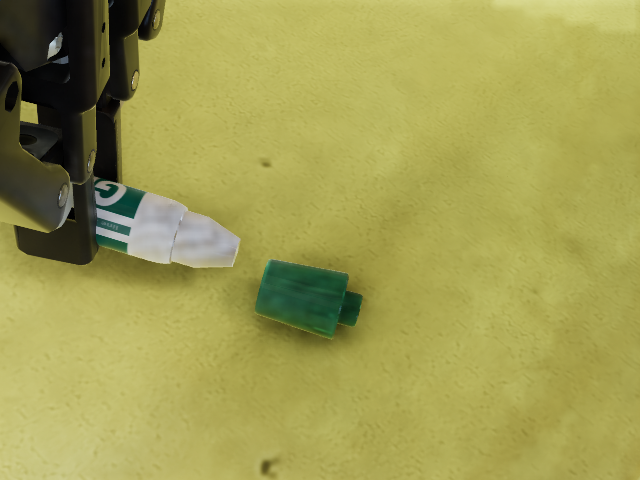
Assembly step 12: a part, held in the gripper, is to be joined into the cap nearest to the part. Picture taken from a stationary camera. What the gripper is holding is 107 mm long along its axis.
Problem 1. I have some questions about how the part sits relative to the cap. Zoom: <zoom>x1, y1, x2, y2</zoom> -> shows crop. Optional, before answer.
<zoom>30, 130, 290, 390</zoom>
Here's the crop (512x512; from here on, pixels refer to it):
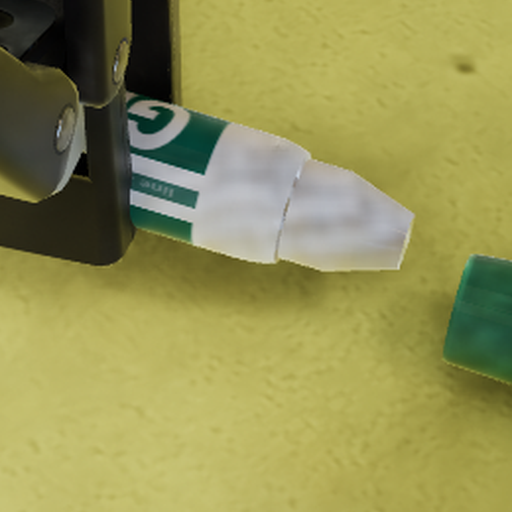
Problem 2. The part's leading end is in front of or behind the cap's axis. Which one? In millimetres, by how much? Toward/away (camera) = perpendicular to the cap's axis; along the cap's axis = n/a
Unclear from this view: probably between 14.0 mm in front and 2.0 mm behind. I'd look again from closer, or from another side.
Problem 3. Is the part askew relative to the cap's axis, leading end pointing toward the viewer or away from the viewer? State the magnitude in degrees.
2.2° away
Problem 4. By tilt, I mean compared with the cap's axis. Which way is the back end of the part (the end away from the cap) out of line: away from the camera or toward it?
Toward it
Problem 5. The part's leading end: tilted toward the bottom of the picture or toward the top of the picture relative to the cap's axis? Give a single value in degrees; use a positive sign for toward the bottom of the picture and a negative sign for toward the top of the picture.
+2.2
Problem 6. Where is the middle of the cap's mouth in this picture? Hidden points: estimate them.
(457, 307)
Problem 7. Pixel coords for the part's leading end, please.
(406, 242)
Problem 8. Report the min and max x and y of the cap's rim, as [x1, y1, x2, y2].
[443, 257, 470, 356]
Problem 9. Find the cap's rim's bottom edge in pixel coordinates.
(443, 357)
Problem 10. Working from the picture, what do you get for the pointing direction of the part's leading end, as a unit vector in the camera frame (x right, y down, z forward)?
[0.96, 0.29, 0.01]
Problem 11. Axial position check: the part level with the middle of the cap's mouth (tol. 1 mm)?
No
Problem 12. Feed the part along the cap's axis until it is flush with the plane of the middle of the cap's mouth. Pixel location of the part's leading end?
(465, 257)
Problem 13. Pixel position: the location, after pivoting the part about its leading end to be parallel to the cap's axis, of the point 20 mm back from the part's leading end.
(267, 205)
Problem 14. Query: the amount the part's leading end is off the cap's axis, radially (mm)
10.7
